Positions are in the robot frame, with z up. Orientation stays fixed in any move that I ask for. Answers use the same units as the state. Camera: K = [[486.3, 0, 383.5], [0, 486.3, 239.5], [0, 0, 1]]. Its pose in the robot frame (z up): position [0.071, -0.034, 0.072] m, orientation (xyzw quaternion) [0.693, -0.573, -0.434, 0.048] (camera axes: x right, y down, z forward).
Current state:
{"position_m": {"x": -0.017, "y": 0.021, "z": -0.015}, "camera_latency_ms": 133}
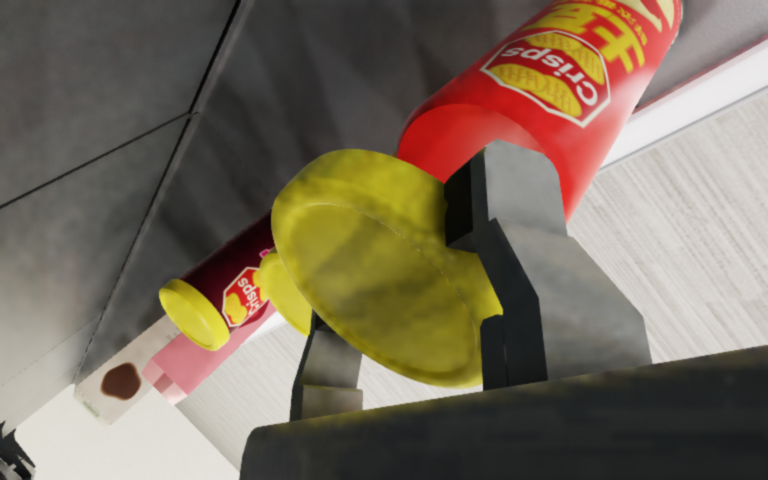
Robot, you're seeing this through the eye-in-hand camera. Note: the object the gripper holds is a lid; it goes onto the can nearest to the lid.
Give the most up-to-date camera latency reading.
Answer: 133 ms
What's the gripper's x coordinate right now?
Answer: -0.017
